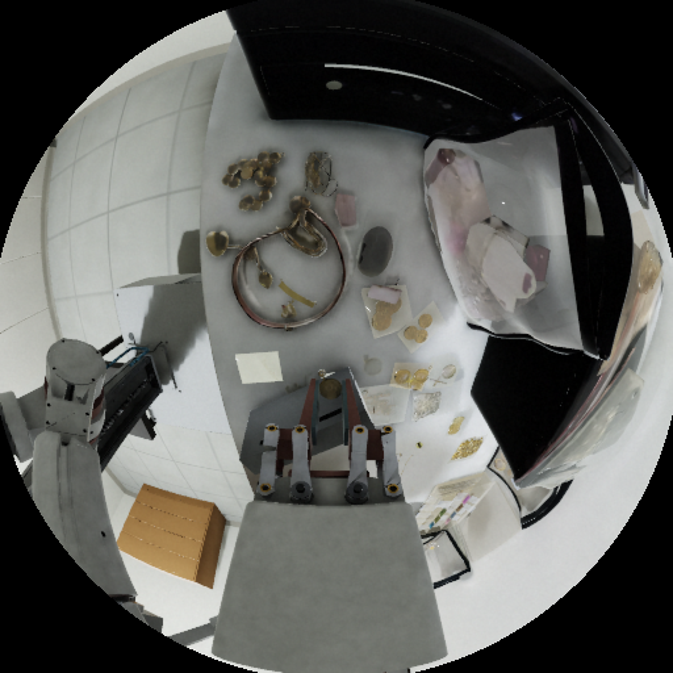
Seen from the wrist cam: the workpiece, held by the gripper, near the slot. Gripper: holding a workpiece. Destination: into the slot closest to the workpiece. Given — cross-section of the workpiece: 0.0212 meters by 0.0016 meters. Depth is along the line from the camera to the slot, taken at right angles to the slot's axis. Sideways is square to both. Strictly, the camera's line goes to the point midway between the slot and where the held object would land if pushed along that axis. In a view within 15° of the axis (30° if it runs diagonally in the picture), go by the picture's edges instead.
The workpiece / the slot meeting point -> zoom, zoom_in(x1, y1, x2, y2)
zoom_in(270, 330, 410, 470)
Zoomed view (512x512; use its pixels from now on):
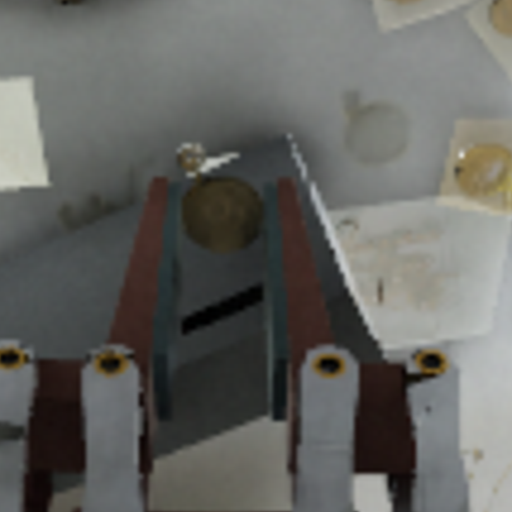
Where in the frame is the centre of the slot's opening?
(226, 307)
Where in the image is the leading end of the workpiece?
(240, 249)
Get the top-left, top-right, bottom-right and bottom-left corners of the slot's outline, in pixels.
(178, 319), (270, 278), (275, 295), (181, 336)
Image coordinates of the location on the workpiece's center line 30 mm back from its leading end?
(188, 151)
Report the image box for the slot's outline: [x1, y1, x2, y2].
[178, 278, 275, 336]
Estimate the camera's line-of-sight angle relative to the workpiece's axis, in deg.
62 deg
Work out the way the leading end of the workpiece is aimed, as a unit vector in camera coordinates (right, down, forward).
[0.42, 0.87, 0.26]
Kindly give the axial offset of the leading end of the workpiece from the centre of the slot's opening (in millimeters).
12 mm
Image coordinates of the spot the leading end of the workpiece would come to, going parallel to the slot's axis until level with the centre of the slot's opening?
(260, 282)
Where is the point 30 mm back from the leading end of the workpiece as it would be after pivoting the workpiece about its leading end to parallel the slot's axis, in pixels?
(187, 160)
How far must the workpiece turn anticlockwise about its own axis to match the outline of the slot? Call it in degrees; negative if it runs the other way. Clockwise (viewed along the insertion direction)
5
